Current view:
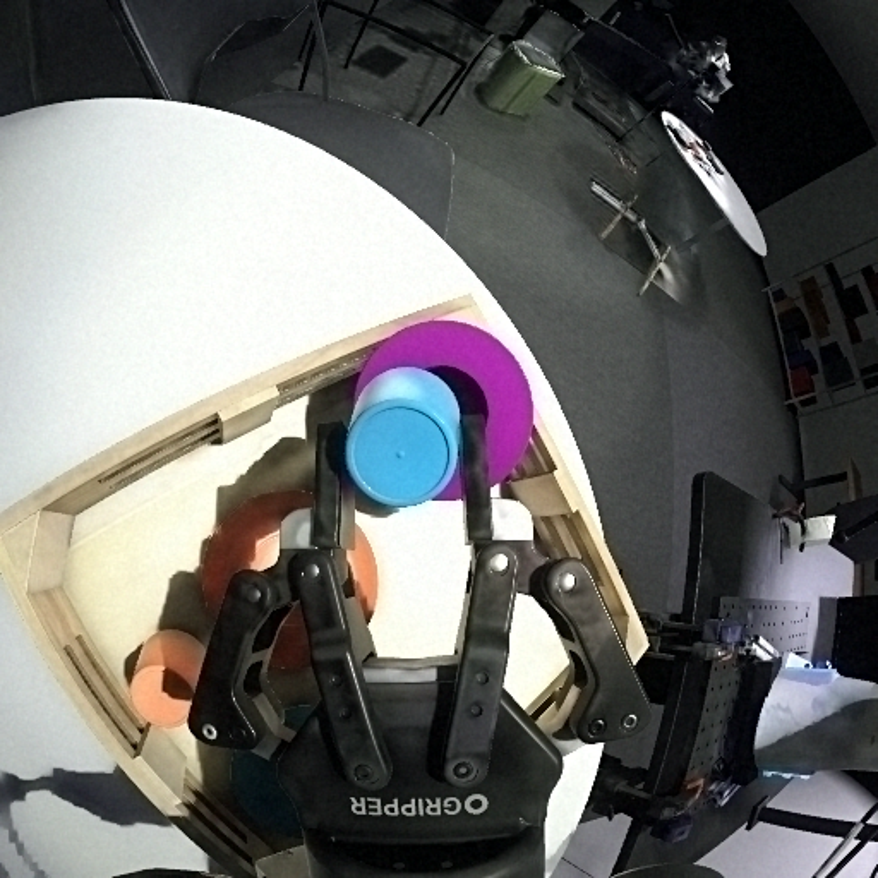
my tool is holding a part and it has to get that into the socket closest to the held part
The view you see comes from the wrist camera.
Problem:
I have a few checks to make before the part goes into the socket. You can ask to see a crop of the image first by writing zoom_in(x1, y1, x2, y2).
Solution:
zoom_in(350, 260, 590, 500)
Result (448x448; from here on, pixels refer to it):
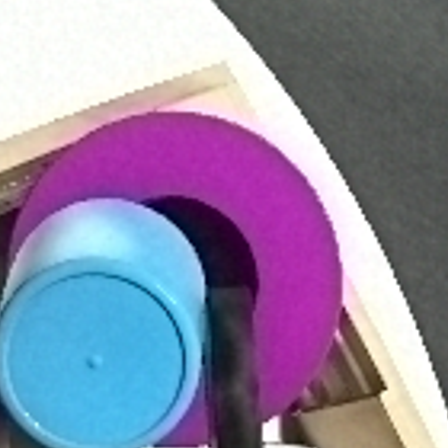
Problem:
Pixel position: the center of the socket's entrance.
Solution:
(169, 283)
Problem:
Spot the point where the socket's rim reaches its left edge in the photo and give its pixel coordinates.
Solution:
(83, 283)
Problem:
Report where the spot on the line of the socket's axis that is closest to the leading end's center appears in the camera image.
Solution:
(150, 300)
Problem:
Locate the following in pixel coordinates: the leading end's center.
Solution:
(106, 297)
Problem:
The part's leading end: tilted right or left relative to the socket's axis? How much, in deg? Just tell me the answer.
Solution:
Left, 9 deg
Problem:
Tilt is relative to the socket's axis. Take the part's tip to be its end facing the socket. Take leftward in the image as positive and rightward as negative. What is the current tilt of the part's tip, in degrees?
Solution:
9°
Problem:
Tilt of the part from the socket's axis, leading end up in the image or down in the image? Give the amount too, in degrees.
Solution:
Up, 3 deg
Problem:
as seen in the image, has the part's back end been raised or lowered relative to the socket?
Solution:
it's been lowered.
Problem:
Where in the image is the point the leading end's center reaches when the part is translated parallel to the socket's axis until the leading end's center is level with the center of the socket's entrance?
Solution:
(132, 281)
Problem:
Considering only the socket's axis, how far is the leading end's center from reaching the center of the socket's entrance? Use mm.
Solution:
Hard to tell from nearly end-on: about 30 to 51 mm. A look from the side would settle it.
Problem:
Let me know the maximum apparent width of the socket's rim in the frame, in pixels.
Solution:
176 px
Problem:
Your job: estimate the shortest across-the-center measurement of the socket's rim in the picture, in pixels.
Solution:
172 px
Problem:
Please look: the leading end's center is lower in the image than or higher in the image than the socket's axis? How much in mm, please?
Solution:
Higher, 1 mm
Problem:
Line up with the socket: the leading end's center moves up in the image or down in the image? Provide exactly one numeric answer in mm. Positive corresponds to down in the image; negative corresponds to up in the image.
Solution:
1
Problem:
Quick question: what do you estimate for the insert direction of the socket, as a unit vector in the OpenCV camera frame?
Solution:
[0.12, -0.16, 0.98]
